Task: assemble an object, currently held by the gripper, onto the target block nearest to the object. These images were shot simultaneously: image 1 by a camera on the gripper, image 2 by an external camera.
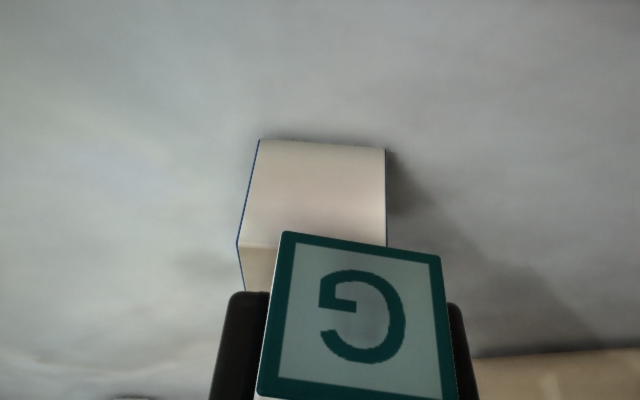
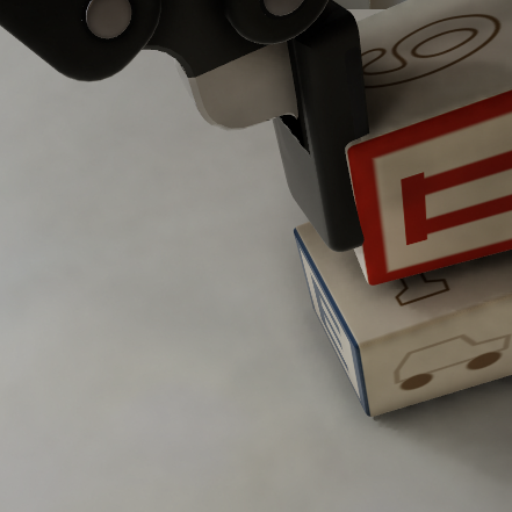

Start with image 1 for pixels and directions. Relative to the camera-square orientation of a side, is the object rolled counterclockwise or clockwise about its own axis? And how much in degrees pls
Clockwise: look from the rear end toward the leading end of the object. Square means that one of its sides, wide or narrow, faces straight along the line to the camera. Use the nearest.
clockwise, 11 degrees
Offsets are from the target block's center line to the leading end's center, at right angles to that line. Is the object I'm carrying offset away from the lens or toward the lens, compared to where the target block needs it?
It's offset toward the lens.
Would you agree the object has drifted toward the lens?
Yes
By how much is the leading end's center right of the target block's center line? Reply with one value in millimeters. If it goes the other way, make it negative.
7.6
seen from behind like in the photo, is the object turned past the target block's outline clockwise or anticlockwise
clockwise
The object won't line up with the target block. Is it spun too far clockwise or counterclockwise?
It's spun 7° too far clockwise.
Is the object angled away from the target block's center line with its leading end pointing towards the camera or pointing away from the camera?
away
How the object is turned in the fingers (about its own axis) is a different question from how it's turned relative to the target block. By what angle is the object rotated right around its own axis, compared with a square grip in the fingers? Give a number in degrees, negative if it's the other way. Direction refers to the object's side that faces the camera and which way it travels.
8
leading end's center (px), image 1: (346, 284)
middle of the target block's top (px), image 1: (309, 287)
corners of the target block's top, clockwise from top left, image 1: (233, 244), (389, 257), (371, 322), (246, 311)
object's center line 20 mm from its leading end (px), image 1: (342, 380)
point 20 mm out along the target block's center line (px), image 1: (300, 381)
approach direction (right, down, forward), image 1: [0.08, -0.78, 0.62]
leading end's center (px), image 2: (436, 201)
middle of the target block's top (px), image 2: (408, 249)
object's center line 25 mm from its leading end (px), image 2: (433, 77)
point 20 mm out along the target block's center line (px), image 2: (405, 167)
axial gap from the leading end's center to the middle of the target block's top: 1.8 mm
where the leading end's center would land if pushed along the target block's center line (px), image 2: (436, 208)
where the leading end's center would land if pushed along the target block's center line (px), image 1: (346, 277)
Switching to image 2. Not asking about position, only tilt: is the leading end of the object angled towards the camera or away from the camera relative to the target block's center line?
towards
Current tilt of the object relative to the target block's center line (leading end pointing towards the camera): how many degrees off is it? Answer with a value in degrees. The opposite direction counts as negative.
5
